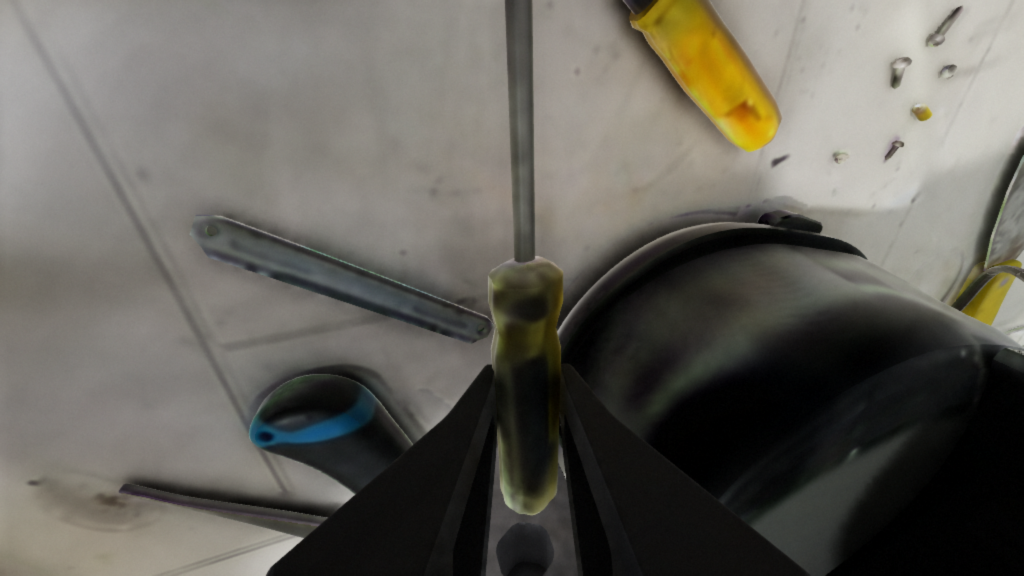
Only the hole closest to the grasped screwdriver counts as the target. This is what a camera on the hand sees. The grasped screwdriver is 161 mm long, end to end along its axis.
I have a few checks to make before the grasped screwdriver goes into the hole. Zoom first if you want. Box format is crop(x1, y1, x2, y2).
crop(380, 306, 650, 576)
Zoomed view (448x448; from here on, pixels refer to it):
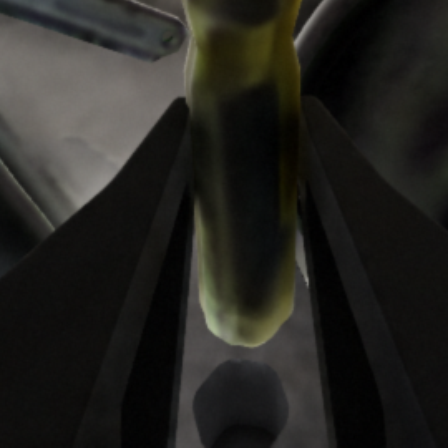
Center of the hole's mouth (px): [240, 406]
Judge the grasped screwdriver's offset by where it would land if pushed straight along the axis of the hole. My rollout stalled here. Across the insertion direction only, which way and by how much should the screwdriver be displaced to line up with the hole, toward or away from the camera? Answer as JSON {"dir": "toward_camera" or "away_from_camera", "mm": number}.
{"dir": "away_from_camera", "mm": 1.6}
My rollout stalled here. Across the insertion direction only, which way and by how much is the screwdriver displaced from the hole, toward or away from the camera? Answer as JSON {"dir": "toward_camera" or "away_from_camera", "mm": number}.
{"dir": "toward_camera", "mm": 1.6}
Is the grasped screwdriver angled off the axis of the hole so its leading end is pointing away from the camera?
No
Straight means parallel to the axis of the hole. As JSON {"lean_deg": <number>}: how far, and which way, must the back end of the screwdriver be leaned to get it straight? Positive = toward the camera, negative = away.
{"lean_deg": 4}
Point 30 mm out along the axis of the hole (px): [236, 334]
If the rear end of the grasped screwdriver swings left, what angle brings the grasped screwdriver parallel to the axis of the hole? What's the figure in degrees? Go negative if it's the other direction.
1
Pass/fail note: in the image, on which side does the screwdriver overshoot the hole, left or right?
Right
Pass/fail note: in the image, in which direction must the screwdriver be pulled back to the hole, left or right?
Left
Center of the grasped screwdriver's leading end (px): [246, 319]
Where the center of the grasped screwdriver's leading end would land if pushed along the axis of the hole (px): [250, 413]
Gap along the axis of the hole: 38.0 mm
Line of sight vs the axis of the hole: 26 degrees
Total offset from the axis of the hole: 2.8 mm
